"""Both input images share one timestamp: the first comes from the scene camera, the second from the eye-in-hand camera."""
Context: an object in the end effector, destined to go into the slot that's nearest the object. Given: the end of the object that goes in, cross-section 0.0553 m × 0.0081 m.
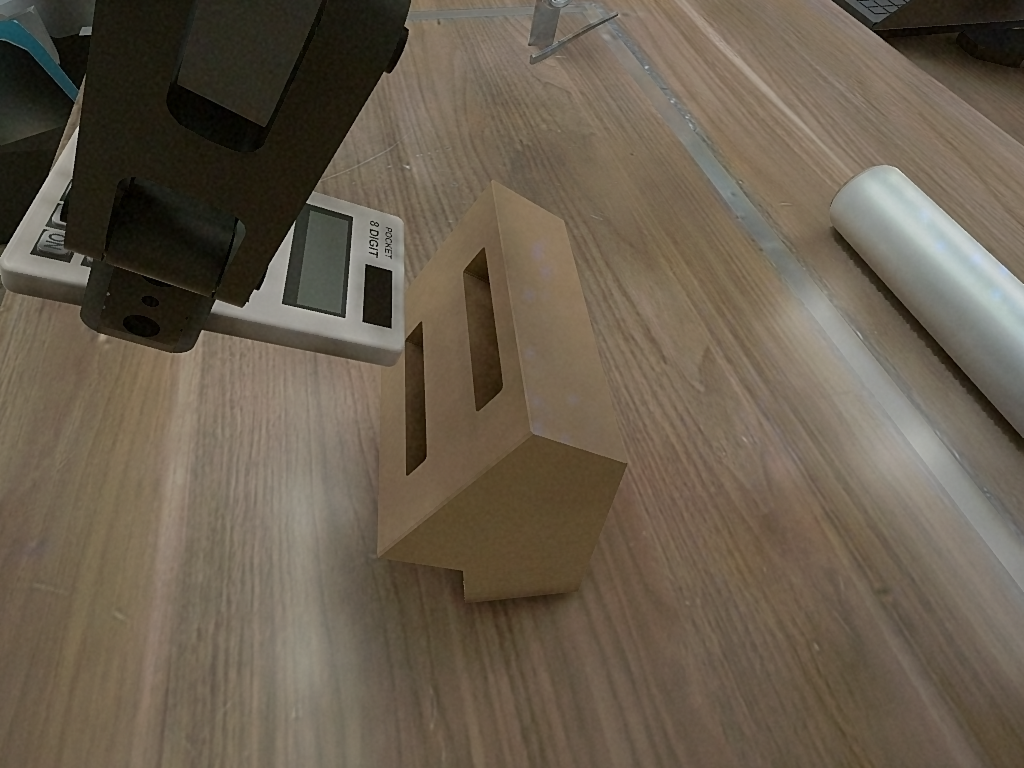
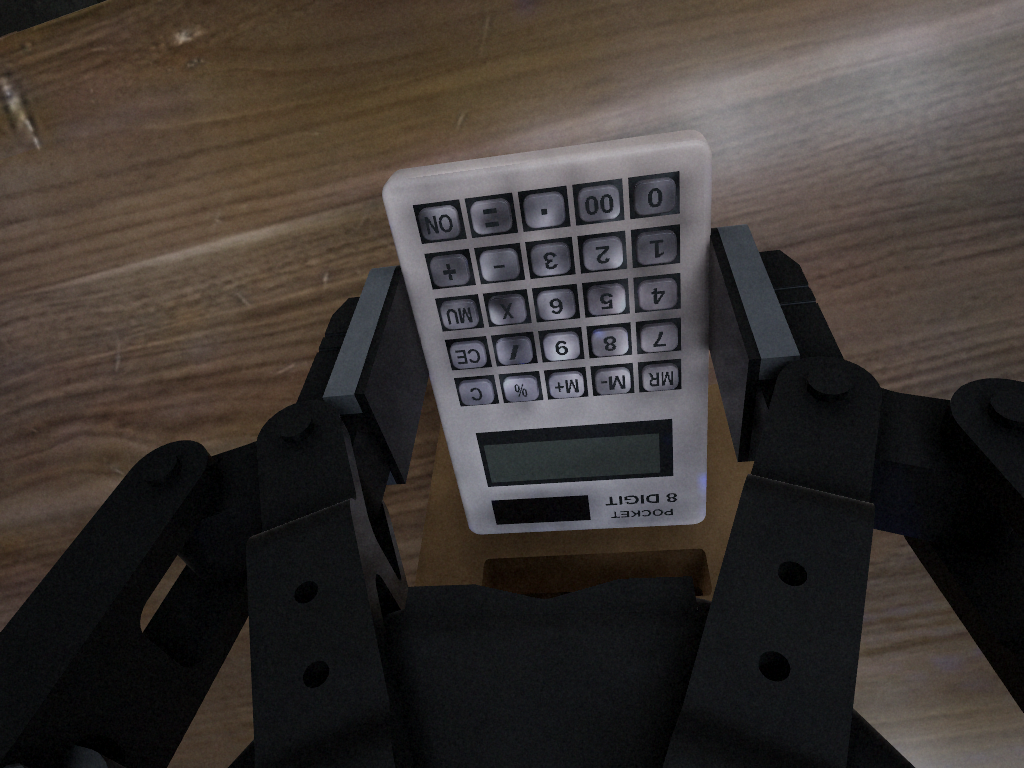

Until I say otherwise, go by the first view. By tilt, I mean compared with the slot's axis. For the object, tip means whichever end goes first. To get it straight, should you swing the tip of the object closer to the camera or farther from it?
farther

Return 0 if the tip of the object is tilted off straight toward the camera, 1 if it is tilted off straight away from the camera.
0

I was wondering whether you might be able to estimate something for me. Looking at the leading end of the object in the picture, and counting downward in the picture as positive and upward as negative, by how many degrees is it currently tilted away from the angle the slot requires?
-8°

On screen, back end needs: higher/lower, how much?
Higher, 8°

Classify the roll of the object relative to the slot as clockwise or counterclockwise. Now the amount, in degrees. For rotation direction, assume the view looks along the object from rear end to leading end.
0 degrees

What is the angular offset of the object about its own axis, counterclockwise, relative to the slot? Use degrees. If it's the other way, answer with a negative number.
0

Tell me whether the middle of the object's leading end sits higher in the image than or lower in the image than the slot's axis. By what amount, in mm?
0.5 mm higher

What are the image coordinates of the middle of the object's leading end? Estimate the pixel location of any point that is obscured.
(401, 288)

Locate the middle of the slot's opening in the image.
(480, 323)

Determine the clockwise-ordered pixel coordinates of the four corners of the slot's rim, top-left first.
(484, 244), (503, 388), (476, 413), (462, 271)

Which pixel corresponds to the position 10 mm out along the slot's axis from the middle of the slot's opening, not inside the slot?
(453, 311)

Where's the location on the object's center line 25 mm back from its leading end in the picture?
(312, 264)

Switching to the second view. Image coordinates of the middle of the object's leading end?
(584, 519)

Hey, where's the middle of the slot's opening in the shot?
(592, 576)

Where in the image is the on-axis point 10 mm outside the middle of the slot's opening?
(589, 557)

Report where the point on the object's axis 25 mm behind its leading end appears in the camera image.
(574, 438)

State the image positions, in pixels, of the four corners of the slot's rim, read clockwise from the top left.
(484, 559), (704, 548), (713, 595), (480, 604)

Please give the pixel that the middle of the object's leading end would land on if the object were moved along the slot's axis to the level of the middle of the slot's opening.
(593, 577)

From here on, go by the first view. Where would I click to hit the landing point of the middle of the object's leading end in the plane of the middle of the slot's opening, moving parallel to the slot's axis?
(481, 321)
